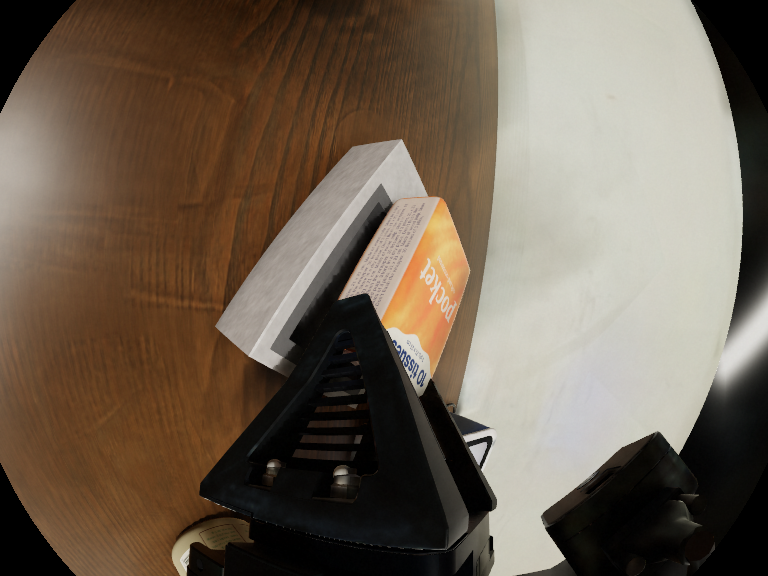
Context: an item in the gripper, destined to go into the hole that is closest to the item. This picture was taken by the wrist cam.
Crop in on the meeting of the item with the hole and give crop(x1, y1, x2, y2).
crop(220, 190, 560, 530)
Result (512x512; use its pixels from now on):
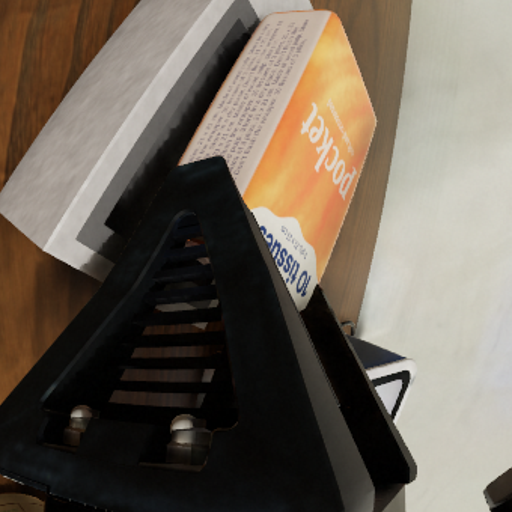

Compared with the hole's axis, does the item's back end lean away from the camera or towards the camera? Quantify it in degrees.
Away, 1 deg

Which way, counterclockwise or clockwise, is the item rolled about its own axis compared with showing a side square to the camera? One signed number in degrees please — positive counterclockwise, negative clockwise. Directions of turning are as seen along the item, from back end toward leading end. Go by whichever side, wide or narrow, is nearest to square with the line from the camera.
-27

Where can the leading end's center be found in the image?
[247, 156]

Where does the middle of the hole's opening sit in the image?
[221, 162]

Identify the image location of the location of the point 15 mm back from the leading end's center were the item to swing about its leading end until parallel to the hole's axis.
[287, 167]

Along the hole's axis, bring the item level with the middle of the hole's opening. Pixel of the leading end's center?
[223, 150]

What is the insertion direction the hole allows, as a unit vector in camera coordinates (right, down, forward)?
[-0.78, -0.19, 0.59]

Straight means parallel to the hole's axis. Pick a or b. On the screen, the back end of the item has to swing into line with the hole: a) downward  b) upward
a

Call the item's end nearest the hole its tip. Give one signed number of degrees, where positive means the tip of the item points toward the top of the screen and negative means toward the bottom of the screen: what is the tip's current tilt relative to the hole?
-4
